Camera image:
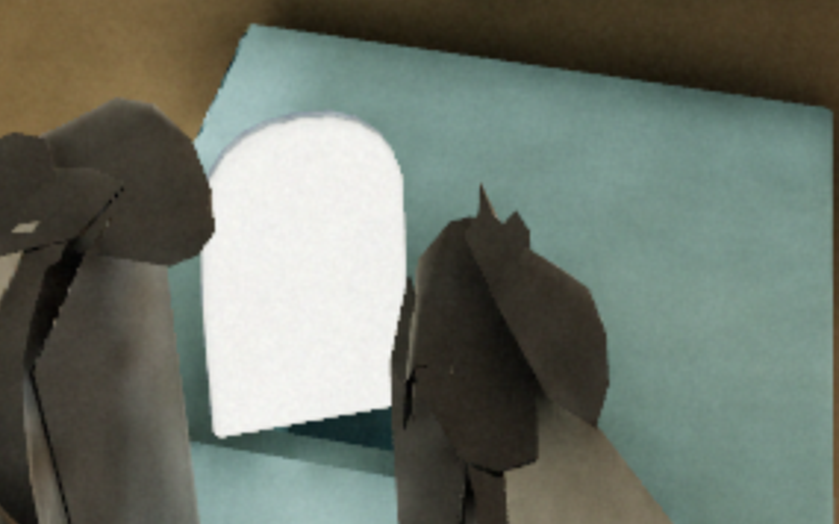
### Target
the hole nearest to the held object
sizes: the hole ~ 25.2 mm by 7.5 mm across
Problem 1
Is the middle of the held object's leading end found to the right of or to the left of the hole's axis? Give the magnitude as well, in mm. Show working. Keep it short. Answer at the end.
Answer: Leading end at [307, 415], hole at [390, 422]
Gap along the axis ≈ 1.6 mm
Pushed straight in, it lands at [308, 426]
Its miss has a component of 82.3 px to the left
Scale that way ≈ 9.64 px/mm
Offset = 82.3 / 9.64 = 8.5 mm
Answer: left, 8.5 mm
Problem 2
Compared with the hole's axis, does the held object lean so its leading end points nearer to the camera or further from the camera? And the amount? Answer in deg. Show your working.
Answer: If it were straight, the held object would be seen about 41° from end-on
It's seen about 42° from end-on
Its back end leans 42 - 41 = 1° further from the camera, so its leading end points nearer to the camera
Answer: nearer, 1°
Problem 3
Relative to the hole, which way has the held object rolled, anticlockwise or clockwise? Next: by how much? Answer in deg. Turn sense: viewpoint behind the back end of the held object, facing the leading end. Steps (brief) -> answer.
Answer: Across its leading end, its midline runs from [214, 432] to [399, 399]
Matched to the hole, that would run from [216, 400] to [400, 431]
So it's rolled about 26° anticlockwise
Answer: anticlockwise, 26°
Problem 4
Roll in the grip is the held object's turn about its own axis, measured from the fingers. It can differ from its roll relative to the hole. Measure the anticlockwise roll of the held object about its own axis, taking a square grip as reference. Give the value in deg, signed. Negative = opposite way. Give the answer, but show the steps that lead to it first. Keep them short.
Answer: Across its leading end, its midline runs from [214, 432] to [399, 399]
Square in the fingers, that would run from [212, 415] to [402, 415]
So it's rolled about 14° anticlockwise
Answer: 14
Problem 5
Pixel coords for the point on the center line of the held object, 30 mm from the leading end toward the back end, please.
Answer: [302, 184]
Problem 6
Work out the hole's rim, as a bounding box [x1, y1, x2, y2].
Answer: [263, 376, 515, 471]
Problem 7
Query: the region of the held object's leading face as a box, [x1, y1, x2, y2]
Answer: [212, 393, 401, 439]
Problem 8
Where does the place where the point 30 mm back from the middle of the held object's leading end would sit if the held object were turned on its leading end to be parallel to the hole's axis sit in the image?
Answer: [303, 187]
